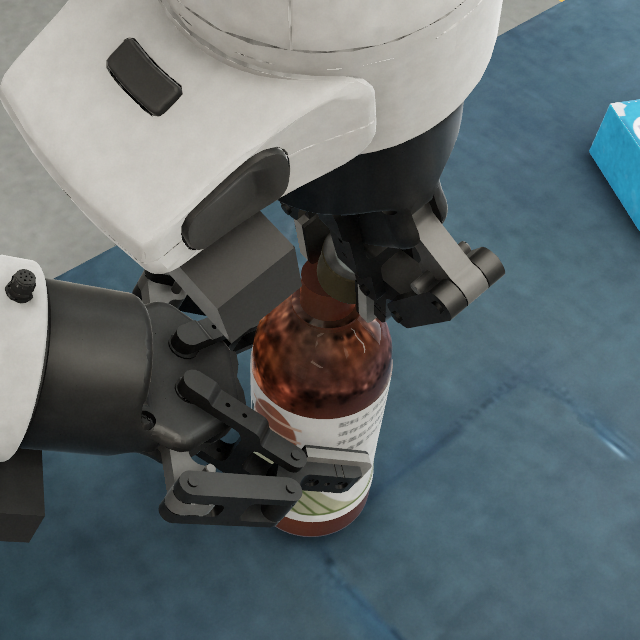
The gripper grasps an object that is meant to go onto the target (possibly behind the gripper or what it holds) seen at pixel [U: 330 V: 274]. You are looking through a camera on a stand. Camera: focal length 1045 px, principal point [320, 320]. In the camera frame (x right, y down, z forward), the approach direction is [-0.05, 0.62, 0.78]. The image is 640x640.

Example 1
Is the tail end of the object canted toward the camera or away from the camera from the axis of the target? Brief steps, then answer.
Leading end at [352, 273]
10 mm back along its center line: [355, 260]
If it were straight, that would be at [354, 257]
The difference has a component of 2.9 px toward the camera
At about 1.77 px/mm, that's 2.9 / 1.77 = 1.6 mm
Its tail end leans asin(1.6 / 10) = 9° that way, so its leading end points away from the camera
Answer: toward
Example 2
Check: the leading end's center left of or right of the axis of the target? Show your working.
Leading end at [352, 273], target at [330, 274]
Gap along the axis ≈ 4.2 mm
Pushed straight on, it lands at [351, 279]
Its miss has a component of 22.2 px right
Scale that way ≈ 2.32 px/mm
Offset = 22.2 / 2.32 = 9.6 mm
Answer: right
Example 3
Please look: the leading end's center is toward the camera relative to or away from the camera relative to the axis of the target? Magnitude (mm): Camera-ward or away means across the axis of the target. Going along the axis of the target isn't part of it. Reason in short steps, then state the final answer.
Leading end at [352, 273], target at [330, 274]
Gap along the axis ≈ 4.2 mm
Pushed straight on, it lands at [351, 279]
Its miss has a component of 2.7 px toward the camera
Scale that way ≈ 1.75 px/mm
Offset = 2.7 / 1.75 = 1.5 mm
Answer: toward, 1.5 mm
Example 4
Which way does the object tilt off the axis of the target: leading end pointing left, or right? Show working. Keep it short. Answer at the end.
Leading end at [352, 273]
10 mm back along its center line: [355, 260]
If it were straight, that would be at [354, 257]
The difference has a component of 1.3 px right
At about 2.39 px/mm, that's 1.3 / 2.39 = 0.5 mm
Its tail end leans asin(0.5 / 10) = 3° that way, so its leading end points left
Answer: left
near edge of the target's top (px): [327, 296]
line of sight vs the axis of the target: 41°
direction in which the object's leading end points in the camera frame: [-0.09, 0.48, 0.87]
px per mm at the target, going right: 2.3
